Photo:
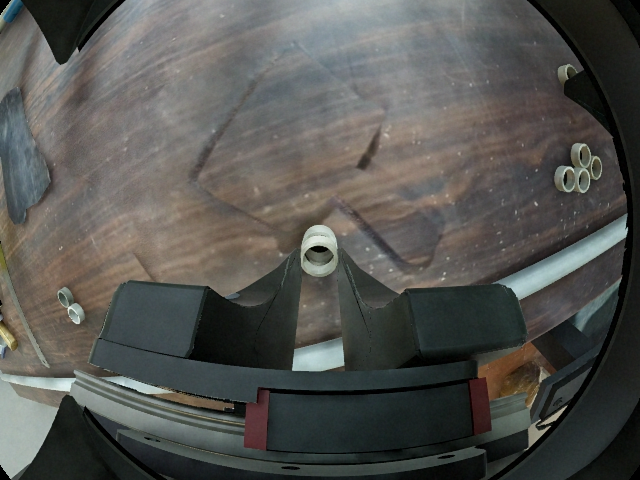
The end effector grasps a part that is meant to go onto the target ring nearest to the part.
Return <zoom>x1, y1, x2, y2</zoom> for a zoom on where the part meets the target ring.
<zoom>270, 180, 370, 280</zoom>
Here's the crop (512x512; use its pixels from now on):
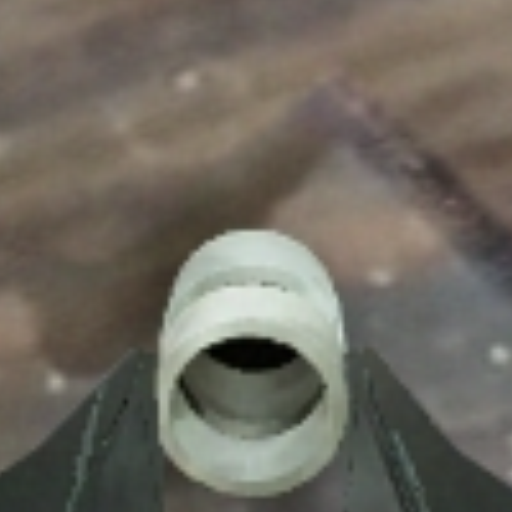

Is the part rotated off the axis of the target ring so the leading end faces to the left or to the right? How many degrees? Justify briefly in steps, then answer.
Leading end at (252, 370)
10 mm back along its center line: (249, 408)
If it were straight, that would be at (250, 402)
The difference has a component of 0.2 px to the left
At about 9.41 px/mm, that's 0.2 / 9.41 = 0.0 mm
Its back end leans asin(0.0 / 10) = 0° that way
=> 0°
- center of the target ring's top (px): (252, 353)
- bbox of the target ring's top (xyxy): [159, 263, 345, 439]
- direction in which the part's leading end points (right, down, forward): [0.03, -0.36, 0.93]
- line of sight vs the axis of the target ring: 19°
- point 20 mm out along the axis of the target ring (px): (247, 418)
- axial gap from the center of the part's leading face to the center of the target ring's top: 1.5 mm
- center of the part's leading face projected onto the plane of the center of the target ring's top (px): (252, 366)
